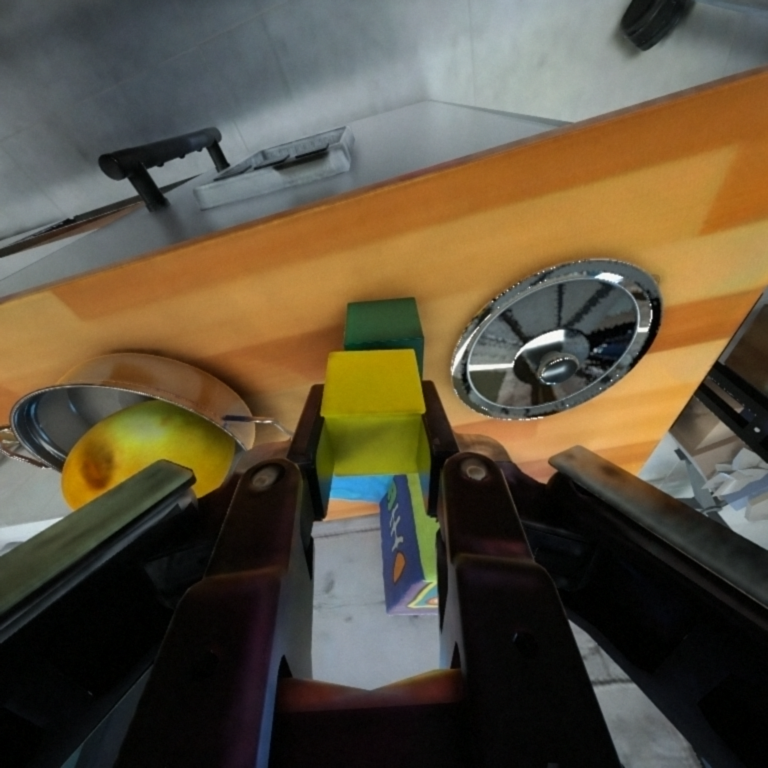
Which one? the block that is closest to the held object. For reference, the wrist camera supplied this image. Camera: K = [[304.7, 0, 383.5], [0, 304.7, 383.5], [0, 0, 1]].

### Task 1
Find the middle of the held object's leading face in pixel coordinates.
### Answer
[373, 383]
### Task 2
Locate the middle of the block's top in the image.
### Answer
[385, 371]
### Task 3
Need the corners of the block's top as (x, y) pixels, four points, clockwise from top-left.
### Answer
[342, 342], [425, 336], [422, 395], [353, 400]
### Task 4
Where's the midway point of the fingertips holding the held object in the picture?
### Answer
[374, 402]
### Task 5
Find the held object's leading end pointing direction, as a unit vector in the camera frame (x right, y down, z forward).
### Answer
[-0.04, -0.68, 0.73]
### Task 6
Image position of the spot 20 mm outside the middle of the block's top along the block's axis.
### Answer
[388, 410]
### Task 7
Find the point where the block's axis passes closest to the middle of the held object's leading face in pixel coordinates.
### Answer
[386, 384]
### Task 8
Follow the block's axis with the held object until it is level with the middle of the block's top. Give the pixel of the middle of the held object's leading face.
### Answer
[373, 370]
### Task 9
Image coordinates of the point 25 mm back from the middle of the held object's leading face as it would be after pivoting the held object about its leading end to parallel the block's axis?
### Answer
[375, 439]
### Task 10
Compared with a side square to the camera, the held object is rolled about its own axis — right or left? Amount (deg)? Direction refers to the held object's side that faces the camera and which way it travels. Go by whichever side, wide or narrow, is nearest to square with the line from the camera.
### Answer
left, 1°
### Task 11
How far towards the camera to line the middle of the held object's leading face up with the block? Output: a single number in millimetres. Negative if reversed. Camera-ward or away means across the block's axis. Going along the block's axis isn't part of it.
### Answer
-0.9
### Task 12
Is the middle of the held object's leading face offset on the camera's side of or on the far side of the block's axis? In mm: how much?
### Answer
camera's side, 0.9 mm
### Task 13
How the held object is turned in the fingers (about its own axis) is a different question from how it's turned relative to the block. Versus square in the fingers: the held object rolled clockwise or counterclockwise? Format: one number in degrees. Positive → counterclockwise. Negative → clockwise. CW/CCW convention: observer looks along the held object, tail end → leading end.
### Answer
0
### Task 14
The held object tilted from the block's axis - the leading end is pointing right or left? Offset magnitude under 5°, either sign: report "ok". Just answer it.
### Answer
ok
